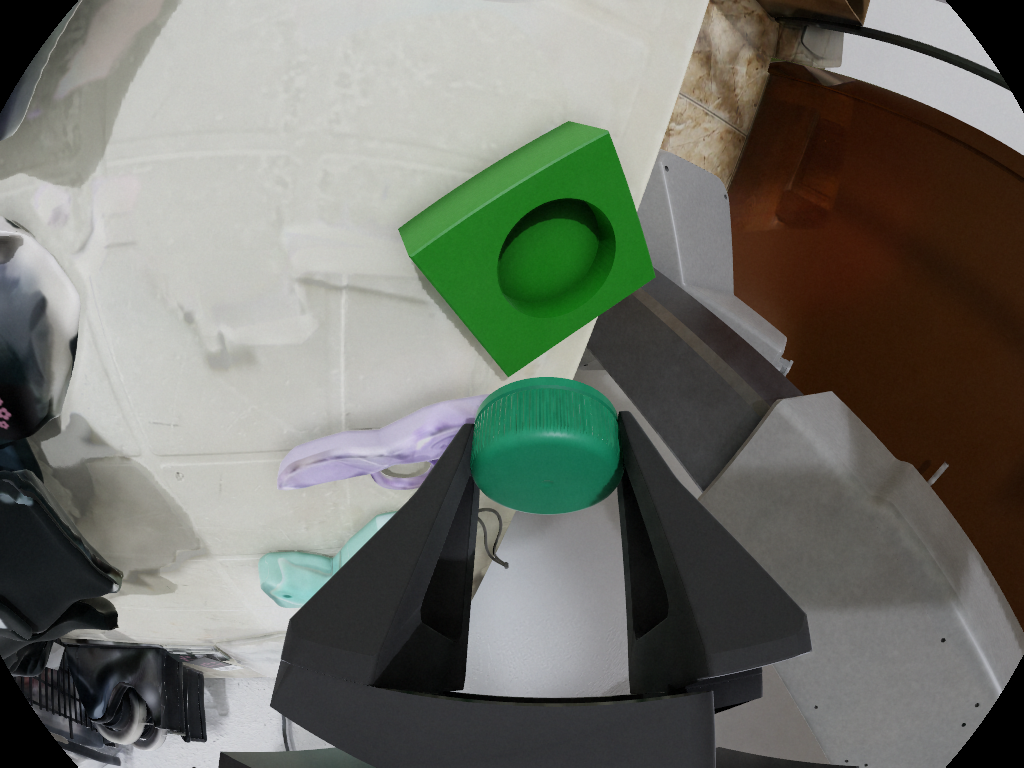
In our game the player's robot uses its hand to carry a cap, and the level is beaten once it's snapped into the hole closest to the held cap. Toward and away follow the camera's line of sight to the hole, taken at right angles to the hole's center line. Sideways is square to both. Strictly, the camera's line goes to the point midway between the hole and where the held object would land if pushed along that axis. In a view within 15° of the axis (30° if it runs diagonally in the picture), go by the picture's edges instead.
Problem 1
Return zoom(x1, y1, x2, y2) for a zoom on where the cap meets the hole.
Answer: zoom(270, 130, 710, 570)
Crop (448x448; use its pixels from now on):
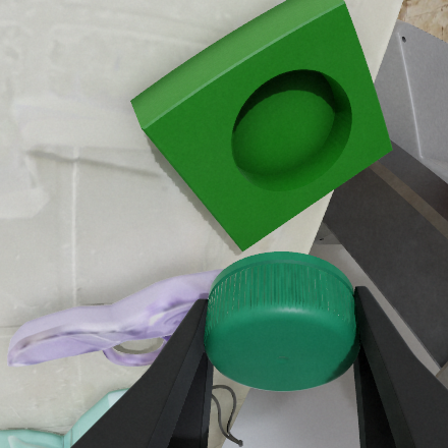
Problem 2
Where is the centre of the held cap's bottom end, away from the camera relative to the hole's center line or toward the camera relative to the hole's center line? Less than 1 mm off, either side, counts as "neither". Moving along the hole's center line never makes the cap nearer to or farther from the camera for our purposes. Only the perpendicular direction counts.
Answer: Away
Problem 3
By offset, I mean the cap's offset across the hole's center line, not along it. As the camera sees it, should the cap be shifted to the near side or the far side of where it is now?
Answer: the near side
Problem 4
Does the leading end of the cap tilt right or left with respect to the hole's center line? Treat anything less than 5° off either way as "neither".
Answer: Right
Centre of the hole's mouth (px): [295, 134]
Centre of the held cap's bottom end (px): [281, 304]
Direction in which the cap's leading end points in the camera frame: [0.06, -0.70, 0.71]
